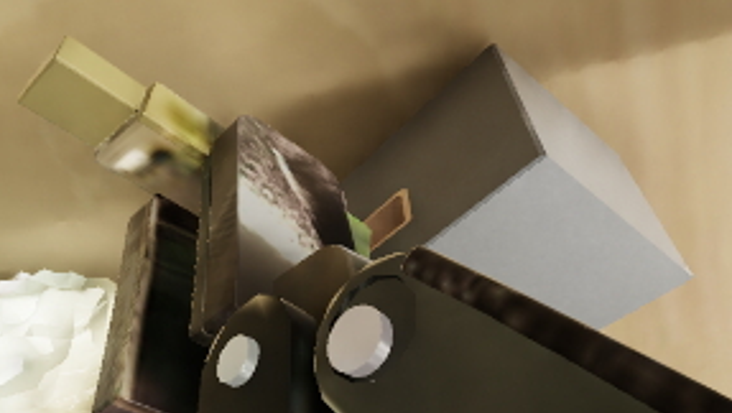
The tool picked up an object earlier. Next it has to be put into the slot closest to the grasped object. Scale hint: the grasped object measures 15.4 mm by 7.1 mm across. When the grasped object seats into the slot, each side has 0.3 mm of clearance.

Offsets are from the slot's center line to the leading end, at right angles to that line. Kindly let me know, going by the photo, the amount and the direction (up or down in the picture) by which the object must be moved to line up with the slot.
Up, 6.9 mm
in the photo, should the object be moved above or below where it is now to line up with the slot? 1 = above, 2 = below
1
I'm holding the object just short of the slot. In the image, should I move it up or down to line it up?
up
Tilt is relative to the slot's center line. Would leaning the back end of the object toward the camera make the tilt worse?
Yes
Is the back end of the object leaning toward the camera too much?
Yes
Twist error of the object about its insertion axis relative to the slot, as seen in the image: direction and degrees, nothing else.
clockwise 13°
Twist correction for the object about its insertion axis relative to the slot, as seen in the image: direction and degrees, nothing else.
counterclockwise 13°
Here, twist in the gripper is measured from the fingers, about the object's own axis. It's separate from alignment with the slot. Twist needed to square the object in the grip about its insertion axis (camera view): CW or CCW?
CCW
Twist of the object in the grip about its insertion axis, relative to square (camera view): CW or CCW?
CW
